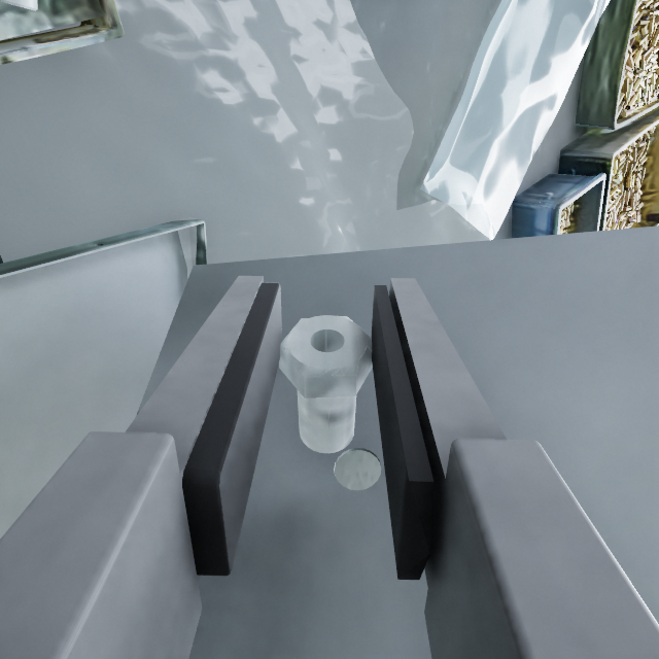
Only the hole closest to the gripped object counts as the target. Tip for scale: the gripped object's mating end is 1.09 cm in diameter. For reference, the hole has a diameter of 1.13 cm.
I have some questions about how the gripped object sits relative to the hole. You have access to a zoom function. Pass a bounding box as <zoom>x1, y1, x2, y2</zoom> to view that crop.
<zoom>150, 280, 480, 610</zoom>
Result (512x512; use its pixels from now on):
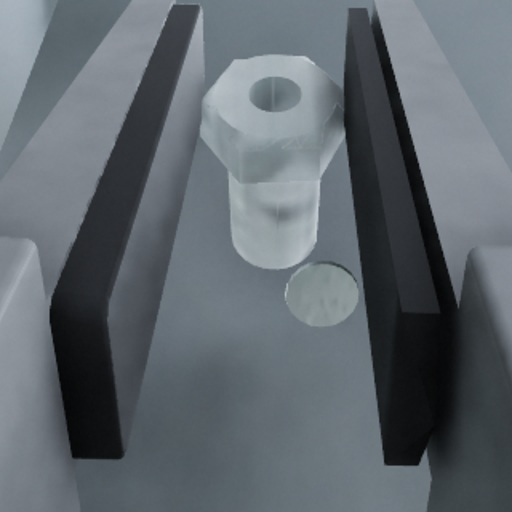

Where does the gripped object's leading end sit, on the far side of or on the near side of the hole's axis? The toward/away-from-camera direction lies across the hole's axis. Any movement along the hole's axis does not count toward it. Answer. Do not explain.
Near side

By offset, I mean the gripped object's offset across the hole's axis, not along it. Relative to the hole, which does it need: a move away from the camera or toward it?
away

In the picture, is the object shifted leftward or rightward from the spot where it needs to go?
It's shifted leftward.

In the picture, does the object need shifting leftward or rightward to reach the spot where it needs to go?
It needs shifting rightward.

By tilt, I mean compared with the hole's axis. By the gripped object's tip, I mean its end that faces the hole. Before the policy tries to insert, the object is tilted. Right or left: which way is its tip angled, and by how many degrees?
Left, 7 degrees

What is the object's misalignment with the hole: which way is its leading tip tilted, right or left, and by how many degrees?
Left, 7 degrees

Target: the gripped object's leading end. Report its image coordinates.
[274, 236]

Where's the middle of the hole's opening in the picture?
[322, 292]

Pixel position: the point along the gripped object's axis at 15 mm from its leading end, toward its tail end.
[274, 157]

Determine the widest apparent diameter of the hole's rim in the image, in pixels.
74

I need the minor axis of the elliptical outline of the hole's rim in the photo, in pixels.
66

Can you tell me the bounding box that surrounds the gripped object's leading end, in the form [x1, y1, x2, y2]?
[231, 203, 316, 272]

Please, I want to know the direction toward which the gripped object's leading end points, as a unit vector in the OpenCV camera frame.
[-0.01, 0.76, 0.65]

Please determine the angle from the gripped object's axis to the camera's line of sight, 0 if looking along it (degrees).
37

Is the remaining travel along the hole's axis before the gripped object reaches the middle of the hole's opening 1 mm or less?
No

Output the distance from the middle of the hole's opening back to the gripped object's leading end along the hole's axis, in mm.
22

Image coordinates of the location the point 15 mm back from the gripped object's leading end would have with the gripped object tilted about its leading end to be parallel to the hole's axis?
[259, 161]

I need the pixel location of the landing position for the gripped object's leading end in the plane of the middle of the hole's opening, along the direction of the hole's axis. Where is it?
[291, 321]
